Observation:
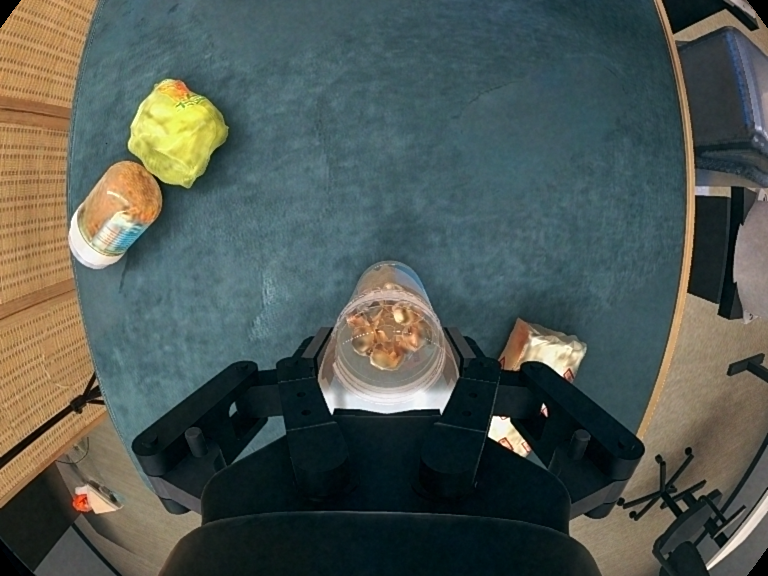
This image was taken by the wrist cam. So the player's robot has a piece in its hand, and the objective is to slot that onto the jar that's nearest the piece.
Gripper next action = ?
Swing the piece's rear end 6 degrees towards the camera, pivoting on its leading end. Move the piece 0.6 mm left. Then slide it straight on.
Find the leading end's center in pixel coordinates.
(388,370)
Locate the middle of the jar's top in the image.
(387,355)
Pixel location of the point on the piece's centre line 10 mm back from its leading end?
(388,384)
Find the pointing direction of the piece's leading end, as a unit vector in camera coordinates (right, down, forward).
[0.01, -0.34, 0.94]
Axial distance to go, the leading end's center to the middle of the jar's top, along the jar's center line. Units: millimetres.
13.3 mm
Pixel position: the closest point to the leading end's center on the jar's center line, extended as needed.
(387,369)
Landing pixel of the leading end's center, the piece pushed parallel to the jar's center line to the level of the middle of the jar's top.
(389,356)
